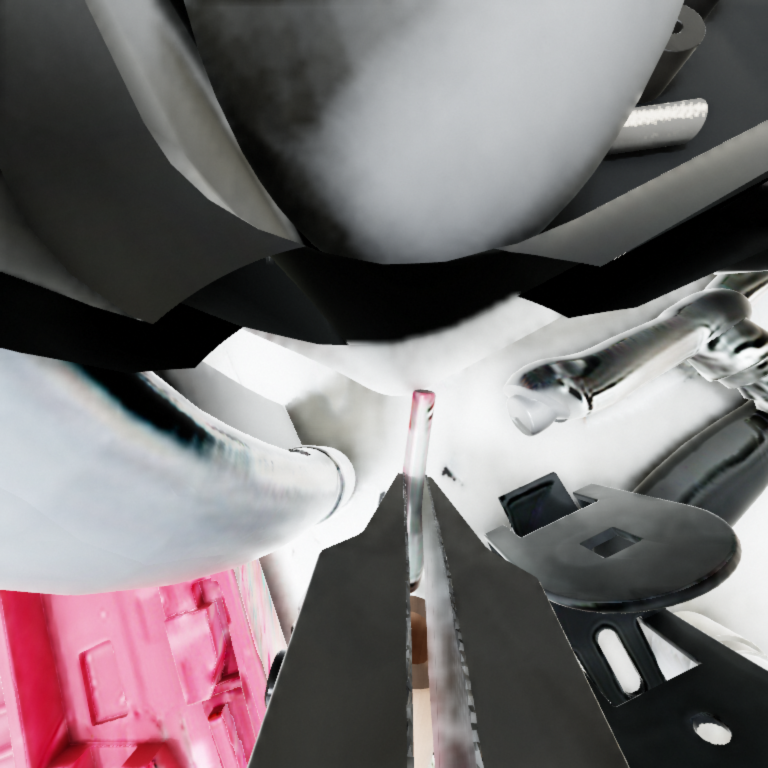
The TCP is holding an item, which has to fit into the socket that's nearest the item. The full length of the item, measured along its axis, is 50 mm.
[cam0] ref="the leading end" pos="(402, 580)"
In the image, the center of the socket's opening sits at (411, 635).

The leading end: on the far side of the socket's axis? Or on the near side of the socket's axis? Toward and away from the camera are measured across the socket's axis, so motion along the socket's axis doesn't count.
far side
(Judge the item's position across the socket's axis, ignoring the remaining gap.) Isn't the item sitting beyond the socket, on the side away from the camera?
Yes
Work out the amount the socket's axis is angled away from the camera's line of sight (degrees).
34 deg
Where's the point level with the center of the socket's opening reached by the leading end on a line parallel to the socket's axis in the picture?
(400, 591)
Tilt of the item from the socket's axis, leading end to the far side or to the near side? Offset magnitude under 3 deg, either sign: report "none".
near side
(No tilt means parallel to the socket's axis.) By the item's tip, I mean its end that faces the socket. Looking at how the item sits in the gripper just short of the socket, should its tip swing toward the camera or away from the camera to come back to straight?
Its tip should swing 10° away from the camera.
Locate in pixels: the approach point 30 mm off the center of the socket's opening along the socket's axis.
(428, 530)
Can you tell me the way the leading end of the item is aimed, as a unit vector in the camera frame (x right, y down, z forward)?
[-0.11, 0.99, 0.13]
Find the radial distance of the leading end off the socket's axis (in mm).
11 mm
